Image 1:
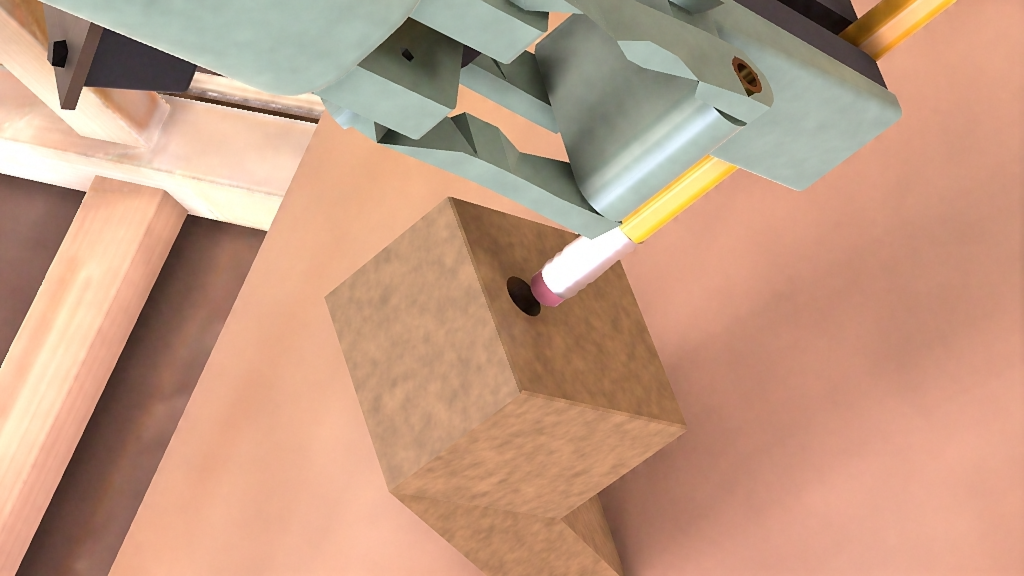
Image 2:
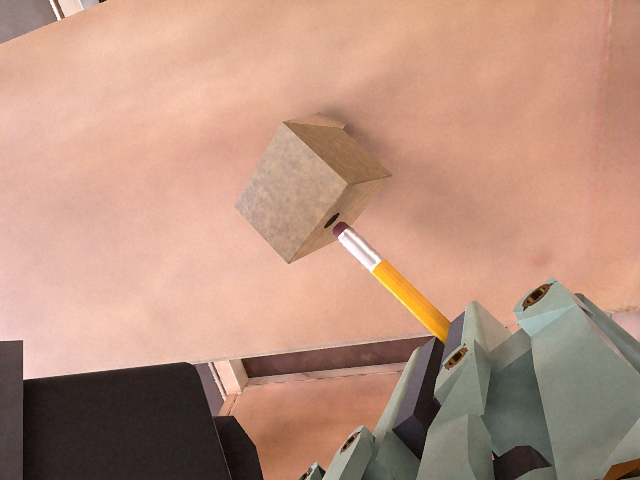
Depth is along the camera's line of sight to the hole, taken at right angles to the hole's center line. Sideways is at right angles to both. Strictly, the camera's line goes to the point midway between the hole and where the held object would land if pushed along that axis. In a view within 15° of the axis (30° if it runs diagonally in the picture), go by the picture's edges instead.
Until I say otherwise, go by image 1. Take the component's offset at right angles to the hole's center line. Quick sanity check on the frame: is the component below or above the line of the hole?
Below

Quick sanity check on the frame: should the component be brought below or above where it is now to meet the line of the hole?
Above

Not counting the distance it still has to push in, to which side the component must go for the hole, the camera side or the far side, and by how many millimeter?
To the camera side, 1 mm.
